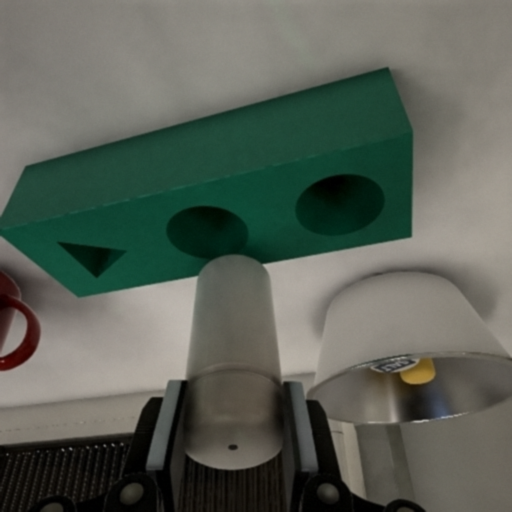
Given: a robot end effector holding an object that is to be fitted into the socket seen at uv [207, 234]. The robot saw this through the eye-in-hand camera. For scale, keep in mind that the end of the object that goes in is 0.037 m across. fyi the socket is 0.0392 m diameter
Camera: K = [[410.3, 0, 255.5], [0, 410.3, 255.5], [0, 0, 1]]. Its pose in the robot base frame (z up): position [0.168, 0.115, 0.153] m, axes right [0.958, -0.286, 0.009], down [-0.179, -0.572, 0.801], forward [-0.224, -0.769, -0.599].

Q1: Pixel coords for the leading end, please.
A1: (234, 281)
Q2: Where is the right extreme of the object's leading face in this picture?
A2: (269, 283)
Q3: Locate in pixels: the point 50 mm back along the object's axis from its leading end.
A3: (233, 360)
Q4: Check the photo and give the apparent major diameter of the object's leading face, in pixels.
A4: 72 px
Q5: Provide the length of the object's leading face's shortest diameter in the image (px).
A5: 55 px
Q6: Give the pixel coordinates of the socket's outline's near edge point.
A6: (208, 206)
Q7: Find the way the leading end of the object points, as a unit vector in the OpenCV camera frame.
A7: [-0.04, -0.58, 0.81]
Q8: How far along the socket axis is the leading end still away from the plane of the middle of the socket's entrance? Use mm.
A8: 13 mm
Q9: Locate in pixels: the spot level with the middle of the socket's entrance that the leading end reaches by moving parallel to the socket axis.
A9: (234, 261)
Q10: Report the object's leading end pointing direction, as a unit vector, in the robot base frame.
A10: [-0.11, -0.28, -0.95]
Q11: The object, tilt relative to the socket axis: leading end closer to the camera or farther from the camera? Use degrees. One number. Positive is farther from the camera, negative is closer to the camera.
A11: 18
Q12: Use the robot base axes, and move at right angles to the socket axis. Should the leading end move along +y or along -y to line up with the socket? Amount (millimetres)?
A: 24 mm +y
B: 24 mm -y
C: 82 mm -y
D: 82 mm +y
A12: A
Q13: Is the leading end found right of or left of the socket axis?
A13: Right
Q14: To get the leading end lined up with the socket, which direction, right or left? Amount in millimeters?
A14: Left, 14 mm
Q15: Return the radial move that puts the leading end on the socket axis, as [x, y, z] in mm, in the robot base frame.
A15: [-5.2, 24.4, 0.0]
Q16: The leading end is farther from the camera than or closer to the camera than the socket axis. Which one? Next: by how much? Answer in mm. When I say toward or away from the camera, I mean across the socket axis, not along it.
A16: Farther, 21 mm
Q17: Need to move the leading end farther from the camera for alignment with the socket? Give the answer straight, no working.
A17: No
